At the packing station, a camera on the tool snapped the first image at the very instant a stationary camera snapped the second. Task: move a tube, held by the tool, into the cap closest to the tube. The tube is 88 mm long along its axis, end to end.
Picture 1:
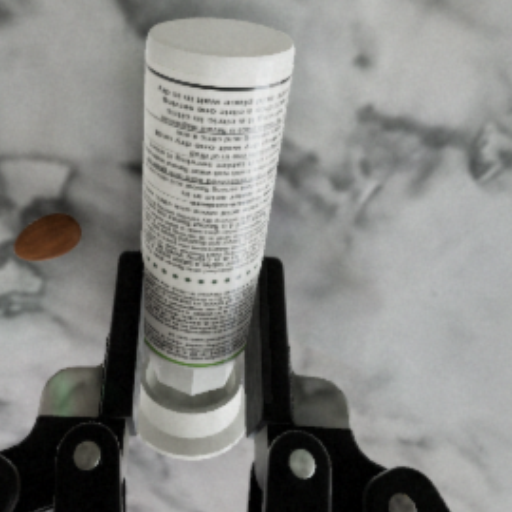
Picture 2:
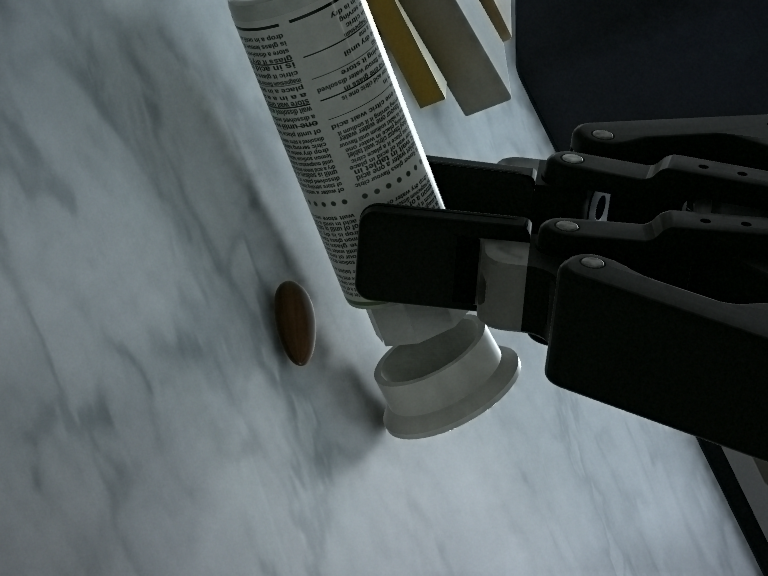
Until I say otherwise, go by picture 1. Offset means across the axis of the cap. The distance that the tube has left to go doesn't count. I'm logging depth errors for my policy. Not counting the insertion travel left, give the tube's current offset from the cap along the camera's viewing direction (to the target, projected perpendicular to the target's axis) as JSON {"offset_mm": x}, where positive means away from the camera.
{"offset_mm": -2.2}
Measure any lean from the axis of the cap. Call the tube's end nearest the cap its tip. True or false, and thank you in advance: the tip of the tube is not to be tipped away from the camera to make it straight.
True
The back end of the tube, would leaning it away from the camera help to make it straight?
Yes
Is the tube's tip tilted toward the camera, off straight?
No.
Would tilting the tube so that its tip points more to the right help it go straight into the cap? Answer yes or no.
yes
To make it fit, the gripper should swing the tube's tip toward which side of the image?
Right
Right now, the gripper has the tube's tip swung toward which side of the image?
Left
